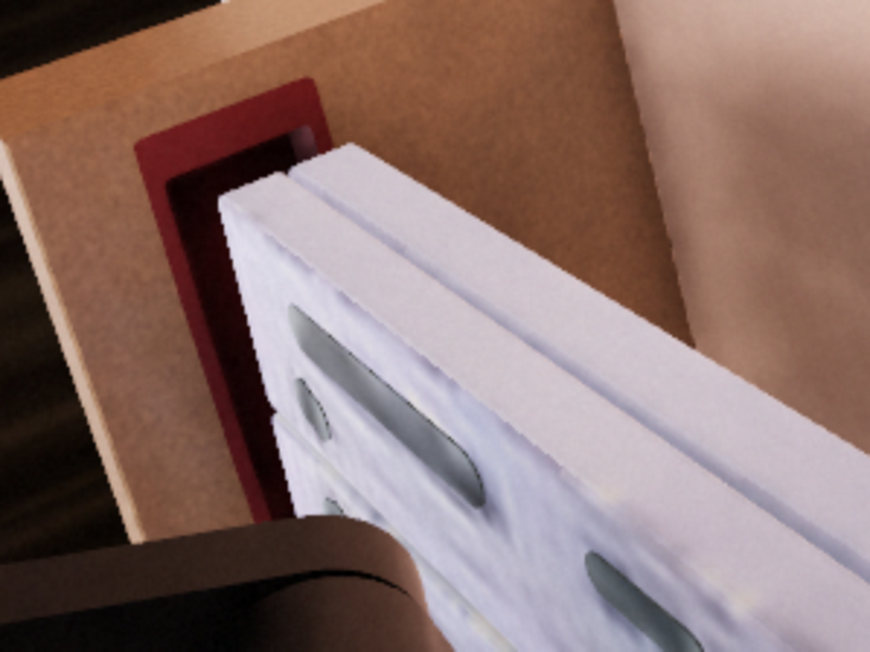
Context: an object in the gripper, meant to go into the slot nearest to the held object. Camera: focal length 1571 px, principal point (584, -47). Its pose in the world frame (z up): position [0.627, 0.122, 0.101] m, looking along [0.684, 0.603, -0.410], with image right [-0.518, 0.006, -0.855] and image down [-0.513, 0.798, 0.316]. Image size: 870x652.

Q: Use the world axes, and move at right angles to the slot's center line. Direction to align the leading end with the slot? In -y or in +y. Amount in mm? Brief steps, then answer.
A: Move right ≈ 0.1 mm, along [-0.11, 0.23, -0.97]
Move down in the image ≈ 3.1 mm, along [-0.41, 0.88, 0.25]
y: 0.1 × 0.23 + 3.1 × 0.88 = 2.8 mm
So: +y, 2.8 mm

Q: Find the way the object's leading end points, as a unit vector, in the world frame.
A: [0.93, 0.35, 0.10]

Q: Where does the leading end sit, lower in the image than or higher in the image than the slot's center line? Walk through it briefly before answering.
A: Leading end at (331, 367), slot at (298, 350)
Gap along the axis ≈ 14.9 mm
Pushed straight in, it lands at (297, 329)
Its miss has a component of 20.8 px up in the image
Scale that way ≈ 6.69 px/mm
Offset = 20.8 / 6.69 = 3.1 mm
So: higher

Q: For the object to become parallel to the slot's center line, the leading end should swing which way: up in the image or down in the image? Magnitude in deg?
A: down, 3°

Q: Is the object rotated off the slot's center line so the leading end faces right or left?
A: left

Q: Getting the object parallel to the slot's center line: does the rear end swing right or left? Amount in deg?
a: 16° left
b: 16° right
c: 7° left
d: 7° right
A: c

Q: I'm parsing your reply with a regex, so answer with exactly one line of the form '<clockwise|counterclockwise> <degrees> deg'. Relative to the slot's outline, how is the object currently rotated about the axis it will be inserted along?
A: clockwise 2 deg

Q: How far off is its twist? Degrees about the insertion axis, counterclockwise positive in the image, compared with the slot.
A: -2

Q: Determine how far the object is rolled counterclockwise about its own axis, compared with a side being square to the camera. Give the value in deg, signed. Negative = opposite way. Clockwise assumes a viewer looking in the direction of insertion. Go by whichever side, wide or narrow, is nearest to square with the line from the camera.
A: -29
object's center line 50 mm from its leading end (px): (531, 544)
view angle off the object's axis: 35°
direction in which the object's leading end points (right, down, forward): [-0.56, -0.17, 0.81]
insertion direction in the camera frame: [-0.47, -0.13, 0.87]
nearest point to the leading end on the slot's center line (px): (332, 389)
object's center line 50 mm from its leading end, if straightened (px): (484, 537)
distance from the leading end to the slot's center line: 3.1 mm
